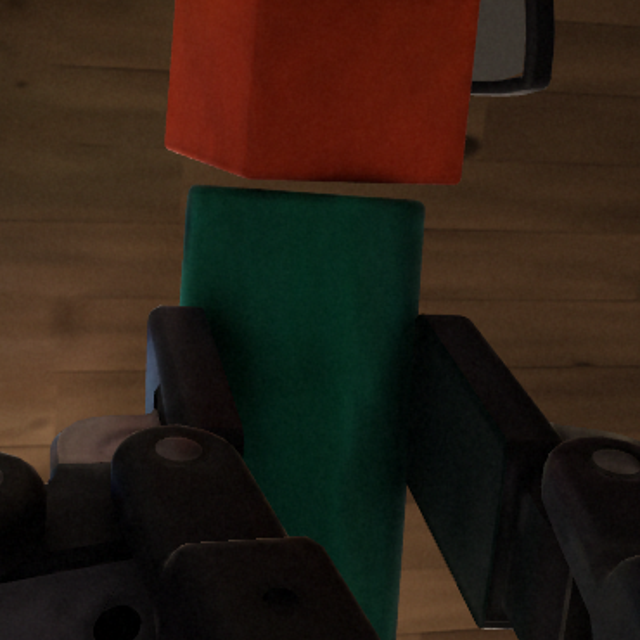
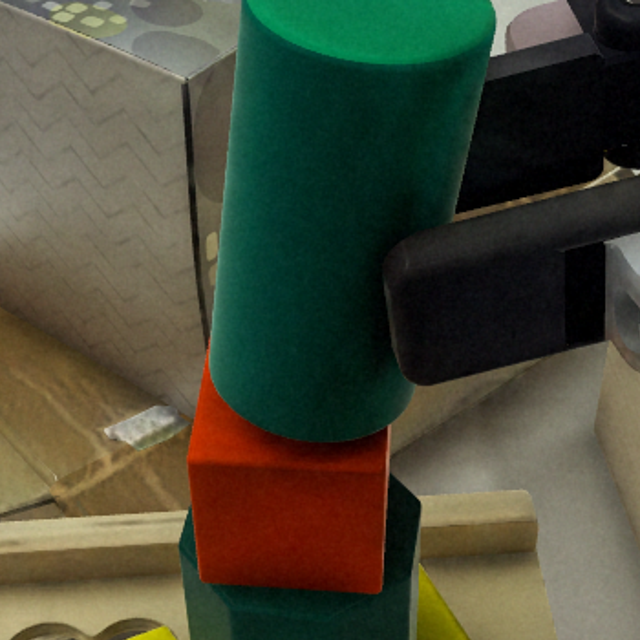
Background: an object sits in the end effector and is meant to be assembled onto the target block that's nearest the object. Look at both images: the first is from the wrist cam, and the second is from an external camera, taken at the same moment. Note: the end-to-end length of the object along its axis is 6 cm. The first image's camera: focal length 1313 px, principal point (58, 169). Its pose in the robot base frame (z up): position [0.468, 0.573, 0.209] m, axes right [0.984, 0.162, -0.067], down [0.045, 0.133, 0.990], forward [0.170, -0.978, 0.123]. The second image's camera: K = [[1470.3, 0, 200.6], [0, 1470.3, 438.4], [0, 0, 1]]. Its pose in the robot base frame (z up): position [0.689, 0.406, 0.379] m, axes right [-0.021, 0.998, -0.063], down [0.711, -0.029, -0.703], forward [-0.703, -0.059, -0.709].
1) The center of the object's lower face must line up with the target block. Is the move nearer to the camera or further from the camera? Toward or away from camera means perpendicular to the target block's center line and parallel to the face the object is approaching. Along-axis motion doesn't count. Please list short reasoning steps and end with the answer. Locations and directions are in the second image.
The second image: leading end at (311, 373), target block at (293, 390)
The first image: leading end at (304, 191), target block at (303, 168)
Let g be the gap along the axis, d the offset away from the second image's camera, and s the offset to the right in the second image
s ≈ 2.7 mm
In the second image it looks 2.4 mm out along the axis: 0.73 g + 0.69 d - 0.01 s = 2.4
In the first image it looks 0.4 mm across the axis (right is positive): -0.93 d + 0.36 s = 0.4
Solving: g = 2.7 mm, d = 0.6 mm
=> Nearer
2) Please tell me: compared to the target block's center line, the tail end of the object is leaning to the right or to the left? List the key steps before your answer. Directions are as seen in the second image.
Leading end at (311, 373)
50 mm back along its center line: (356, 72)
If it were straight, that would be at (307, 77)
The difference has a component of 49.2 px to the right
At about 8.11 px/mm, that's 49.2 / 8.11 = 6.1 mm
Its tail end leans asin(6.1 / 50) = 7° that way, so its leading end points to the left
=> Right
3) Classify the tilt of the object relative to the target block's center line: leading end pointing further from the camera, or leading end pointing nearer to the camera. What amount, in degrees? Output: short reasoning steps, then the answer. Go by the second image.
If it were straight, the object would be seen about 47° from end-on
It's seen about 49° from end-on
Its tail end leans 49 - 47 = 2° further from the camera, so its leading end points nearer to the camera
=> Nearer, 2°
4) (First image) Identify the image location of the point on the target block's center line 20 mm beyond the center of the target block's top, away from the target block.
(290, 314)
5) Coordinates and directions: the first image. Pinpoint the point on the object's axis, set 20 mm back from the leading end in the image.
(294, 343)
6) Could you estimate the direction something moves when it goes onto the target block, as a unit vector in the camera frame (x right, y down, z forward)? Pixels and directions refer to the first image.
[0.07, -0.99, -0.12]
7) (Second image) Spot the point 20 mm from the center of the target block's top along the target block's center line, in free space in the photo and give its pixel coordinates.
(291, 286)
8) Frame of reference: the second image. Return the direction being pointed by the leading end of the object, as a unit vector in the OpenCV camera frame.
[-0.06, 0.72, 0.70]
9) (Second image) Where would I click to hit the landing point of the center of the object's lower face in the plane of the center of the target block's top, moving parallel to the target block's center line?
(311, 387)
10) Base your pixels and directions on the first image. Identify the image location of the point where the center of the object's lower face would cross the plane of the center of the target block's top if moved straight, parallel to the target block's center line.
(306, 170)
